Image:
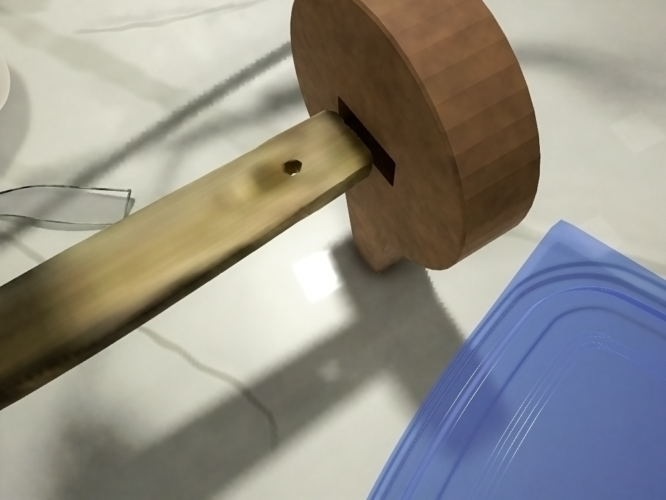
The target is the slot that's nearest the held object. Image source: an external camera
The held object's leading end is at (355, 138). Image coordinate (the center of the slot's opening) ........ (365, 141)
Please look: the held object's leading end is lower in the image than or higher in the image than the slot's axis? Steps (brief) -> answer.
Leading end at (355, 138), slot at (365, 141)
Gap along the axis ≈ 1.8 mm
Pushed straight in, it lands at (361, 135)
Its miss has a component of 7.1 px toward the top of the picture
Scale that way ≈ 3.8 px/mm
Offset = 7.1 / 3.8 = 1.9 mm
Final answer: Higher

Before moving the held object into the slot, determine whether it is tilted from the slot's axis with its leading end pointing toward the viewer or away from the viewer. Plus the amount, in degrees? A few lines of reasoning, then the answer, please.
If it were straight, the held object would be seen about 70° from end-on
It's seen about 72° from end-on
Its rear end leans 72 - 70 = 2° away from the viewer, so its leading end points toward the viewer
Final answer: Toward, 2°

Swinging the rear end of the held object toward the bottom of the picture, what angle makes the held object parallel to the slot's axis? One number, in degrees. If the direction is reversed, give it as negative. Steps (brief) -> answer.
Leading end at (355, 138)
50 mm back along its center line: (187, 230)
If it were straight, that would be at (186, 229)
The difference has a component of 2.3 px toward the bottom of the picture
At about 4.08 px/mm, that's 2.3 / 4.08 = 0.6 mm
Its rear end leans asin(0.6 / 50) = 1° that way, so its leading end points toward the top of the picture
Final answer: -1

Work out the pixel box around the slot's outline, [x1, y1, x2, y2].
[337, 94, 395, 187]

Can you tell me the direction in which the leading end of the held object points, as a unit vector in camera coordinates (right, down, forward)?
[0.85, -0.50, 0.17]

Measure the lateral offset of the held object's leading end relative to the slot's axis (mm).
2.0 mm
